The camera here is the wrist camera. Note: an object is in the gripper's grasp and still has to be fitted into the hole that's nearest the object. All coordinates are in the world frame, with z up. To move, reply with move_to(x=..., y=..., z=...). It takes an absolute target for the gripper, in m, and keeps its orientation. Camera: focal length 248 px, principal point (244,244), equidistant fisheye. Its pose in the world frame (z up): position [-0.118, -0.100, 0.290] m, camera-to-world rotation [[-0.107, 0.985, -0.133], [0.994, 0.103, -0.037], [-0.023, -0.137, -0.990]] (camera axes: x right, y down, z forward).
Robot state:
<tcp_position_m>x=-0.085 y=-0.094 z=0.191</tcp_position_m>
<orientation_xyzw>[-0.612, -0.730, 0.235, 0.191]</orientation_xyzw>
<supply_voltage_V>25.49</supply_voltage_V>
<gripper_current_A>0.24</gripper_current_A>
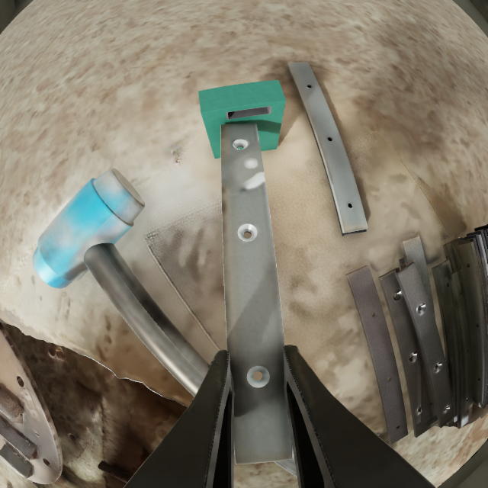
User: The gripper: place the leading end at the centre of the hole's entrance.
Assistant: move_to(x=-0.091, y=-0.088, z=0.198)
